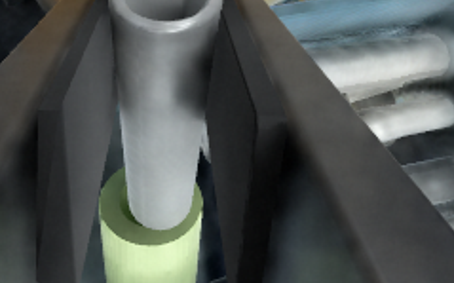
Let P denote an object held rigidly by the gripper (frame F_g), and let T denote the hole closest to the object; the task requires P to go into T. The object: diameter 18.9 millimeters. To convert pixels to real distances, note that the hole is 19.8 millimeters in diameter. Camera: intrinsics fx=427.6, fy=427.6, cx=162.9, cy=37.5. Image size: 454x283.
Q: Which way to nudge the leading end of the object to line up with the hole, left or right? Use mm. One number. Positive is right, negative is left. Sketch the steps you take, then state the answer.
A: Leading end at (160, 198), hole at (150, 198)
Gap along the axis ≈ 5.2 mm
Pushed straight in, it lands at (159, 209)
Its miss has a component of 9.1 px right
Scale that way ≈ 3.22 px/mm
Offset = 9.1 / 3.22 = 2.8 mm
Answer: -2.8
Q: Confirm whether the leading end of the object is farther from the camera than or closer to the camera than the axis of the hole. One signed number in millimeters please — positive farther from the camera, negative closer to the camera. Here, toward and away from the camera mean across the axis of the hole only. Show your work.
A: Leading end at (160, 198), hole at (150, 198)
Gap along the axis ≈ 5.2 mm
Pushed straight in, it lands at (159, 209)
Its miss has a component of 11.2 px closer to the camera
Scale that way ≈ 2.74 px/mm
Offset = 11.2 / 2.74 = 4.1 mm
Answer: -4.1
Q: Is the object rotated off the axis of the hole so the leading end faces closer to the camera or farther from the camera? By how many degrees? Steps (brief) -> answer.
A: If it were straight, the object would be seen about 38° from end-on
It's seen about 23° from end-on
Its back end leans 38 - 23 = 15° closer to the camera, so its leading end points farther from the camera
Answer: Farther, 15°
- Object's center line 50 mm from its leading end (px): (162, 100)
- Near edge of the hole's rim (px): (150, 227)
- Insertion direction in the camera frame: [-0.01, 0.86, 0.52]
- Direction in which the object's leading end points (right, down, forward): [-0.02, 0.69, 0.72]
